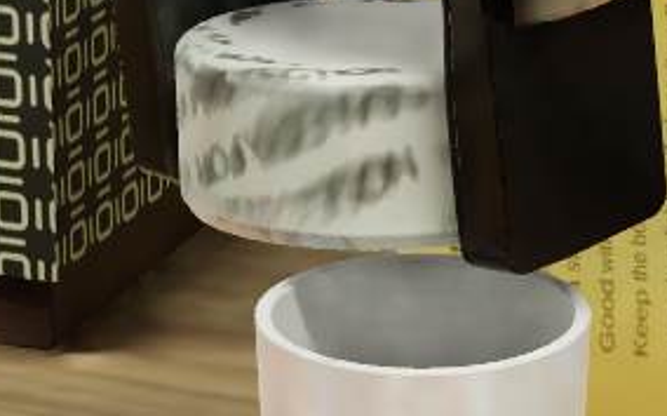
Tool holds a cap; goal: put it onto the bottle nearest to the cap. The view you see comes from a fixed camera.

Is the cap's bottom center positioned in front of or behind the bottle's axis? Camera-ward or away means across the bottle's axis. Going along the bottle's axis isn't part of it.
behind

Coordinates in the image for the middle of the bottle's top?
(423, 310)

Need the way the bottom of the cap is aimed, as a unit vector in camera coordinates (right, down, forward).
[0.01, 0.98, 0.21]

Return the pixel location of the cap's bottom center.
(380, 203)

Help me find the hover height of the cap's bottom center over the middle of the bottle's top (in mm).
2.8 mm

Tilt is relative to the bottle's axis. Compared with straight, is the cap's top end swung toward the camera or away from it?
The top end is swung away from the camera.

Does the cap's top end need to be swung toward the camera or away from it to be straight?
The top end needs to be swung toward the camera.

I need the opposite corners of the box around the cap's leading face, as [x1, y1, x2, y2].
[184, 155, 578, 256]

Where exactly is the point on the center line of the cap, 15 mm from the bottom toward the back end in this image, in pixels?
(378, 52)
